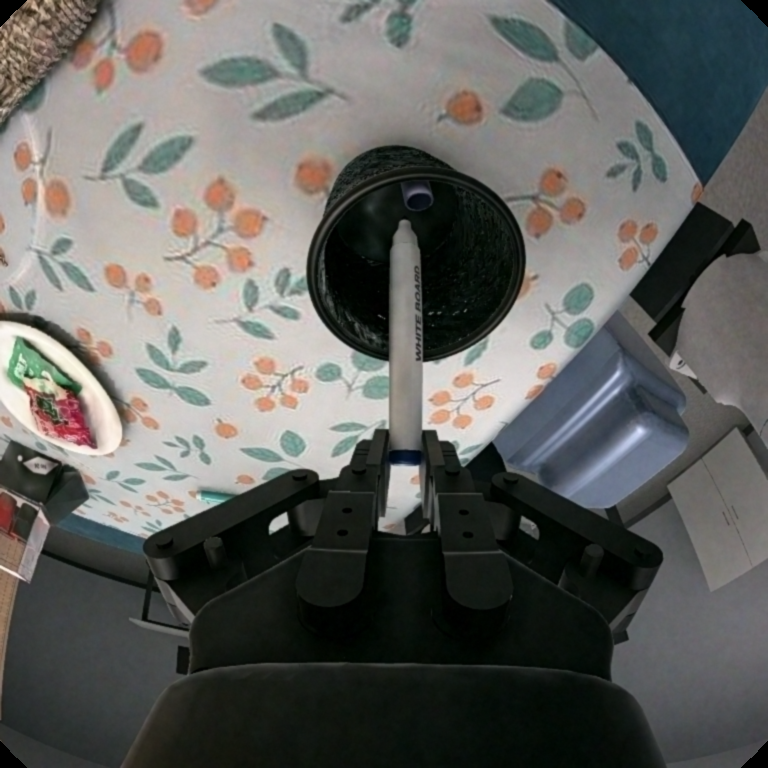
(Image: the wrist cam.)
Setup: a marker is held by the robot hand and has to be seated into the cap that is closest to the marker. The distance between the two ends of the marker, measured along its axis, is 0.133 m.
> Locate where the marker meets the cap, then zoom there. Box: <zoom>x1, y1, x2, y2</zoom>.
<zoom>330, 170, 430, 270</zoom>
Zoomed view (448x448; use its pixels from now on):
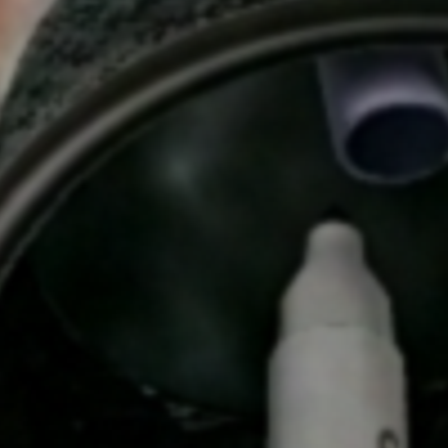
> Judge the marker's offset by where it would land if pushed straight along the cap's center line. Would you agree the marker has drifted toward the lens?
No
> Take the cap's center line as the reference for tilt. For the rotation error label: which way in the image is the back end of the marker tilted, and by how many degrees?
Left, 7°
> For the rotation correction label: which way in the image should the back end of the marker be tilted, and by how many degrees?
Right, 7°
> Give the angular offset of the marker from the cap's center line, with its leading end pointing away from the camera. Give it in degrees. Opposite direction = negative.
6
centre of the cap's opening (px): (400, 142)
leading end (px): (333, 206)
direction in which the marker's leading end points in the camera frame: [0.02, -0.95, 0.30]
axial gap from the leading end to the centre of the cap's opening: 3 mm
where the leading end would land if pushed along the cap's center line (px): (330, 187)
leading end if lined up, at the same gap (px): (404, 161)
